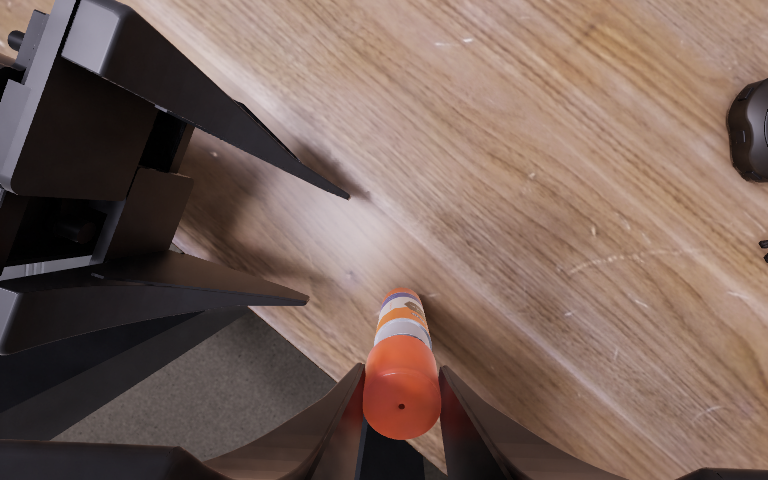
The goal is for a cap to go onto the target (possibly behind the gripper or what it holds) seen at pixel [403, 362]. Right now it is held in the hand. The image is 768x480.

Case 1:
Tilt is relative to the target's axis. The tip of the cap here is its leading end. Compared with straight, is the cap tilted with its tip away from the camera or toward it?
It's tilted with its tip toward the camera.
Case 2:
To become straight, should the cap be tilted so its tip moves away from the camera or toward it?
It should be tilted so its tip moves away from the camera.
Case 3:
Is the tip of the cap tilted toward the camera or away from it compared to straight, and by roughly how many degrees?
Toward the camera, 7.7°
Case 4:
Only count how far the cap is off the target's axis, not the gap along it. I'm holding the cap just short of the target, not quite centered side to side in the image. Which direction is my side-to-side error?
Leftward.
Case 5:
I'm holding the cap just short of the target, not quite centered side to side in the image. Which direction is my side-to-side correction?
Rightward.
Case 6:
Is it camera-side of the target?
Yes.
